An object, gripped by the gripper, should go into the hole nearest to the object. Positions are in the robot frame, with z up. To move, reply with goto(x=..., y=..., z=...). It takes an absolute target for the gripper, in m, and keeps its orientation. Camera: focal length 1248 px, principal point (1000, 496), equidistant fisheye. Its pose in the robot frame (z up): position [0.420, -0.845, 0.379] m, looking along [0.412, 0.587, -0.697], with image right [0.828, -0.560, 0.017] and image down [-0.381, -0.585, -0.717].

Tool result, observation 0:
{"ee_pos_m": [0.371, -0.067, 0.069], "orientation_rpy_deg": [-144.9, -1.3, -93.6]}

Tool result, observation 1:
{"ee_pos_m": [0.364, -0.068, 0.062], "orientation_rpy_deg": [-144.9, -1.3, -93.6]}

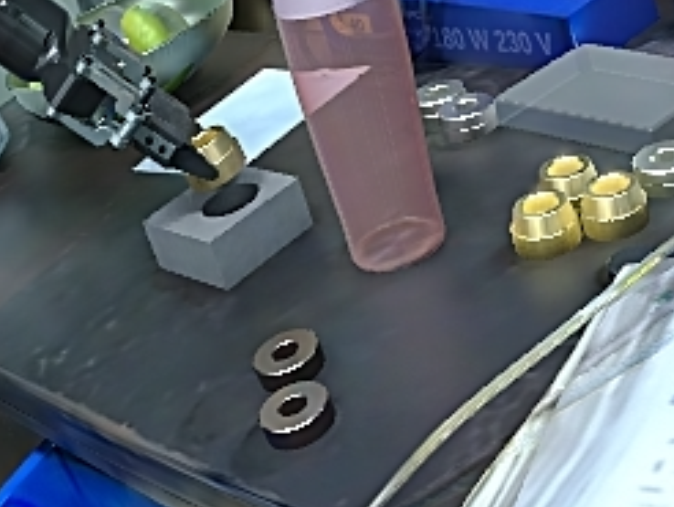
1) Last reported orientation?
[-144.9, -1.3, -93.6]
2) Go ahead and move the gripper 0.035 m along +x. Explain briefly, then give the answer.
Now at [0.364, -0.068, 0.062]
Move by [0.035, 0.000, 0.000]
x: 0.364 + 0.035 = 0.399
y: -0.068 + 0.000 = -0.068
z: 0.062 + 0.000 = 0.062
Answer: goto(x=0.399, y=-0.068, z=0.062)
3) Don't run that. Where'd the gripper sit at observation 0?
[0.371, -0.067, 0.069]
